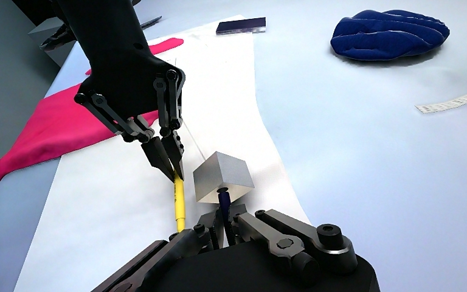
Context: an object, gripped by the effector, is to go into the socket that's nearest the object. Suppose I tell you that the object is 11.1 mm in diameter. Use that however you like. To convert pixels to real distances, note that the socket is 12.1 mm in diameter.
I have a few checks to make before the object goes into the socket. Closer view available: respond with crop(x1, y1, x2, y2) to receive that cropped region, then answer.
crop(180, 160, 280, 260)
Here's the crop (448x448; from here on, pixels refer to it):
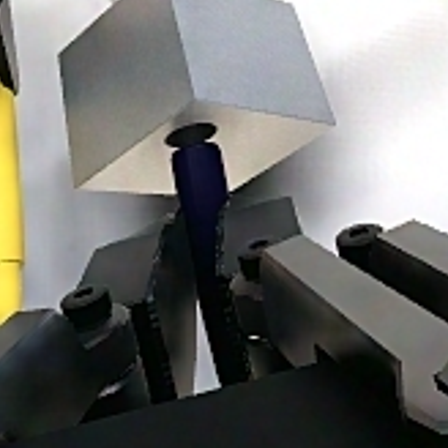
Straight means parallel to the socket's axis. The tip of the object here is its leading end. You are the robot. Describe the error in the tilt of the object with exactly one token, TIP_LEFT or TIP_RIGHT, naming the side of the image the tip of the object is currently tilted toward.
TIP_RIGHT
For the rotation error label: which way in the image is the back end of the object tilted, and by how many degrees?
Left, 3°
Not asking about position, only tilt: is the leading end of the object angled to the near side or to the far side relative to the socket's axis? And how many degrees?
8° to the near side
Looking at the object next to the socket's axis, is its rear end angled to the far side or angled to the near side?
Far side
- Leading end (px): [194, 149]
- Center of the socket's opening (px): [191, 135]
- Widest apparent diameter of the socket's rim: 54 px
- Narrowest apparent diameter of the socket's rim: 21 px
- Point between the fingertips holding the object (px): [211, 211]
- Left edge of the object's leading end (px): [169, 155]
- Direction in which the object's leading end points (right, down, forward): [-0.21, -0.85, 0.49]
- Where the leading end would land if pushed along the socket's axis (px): [190, 132]
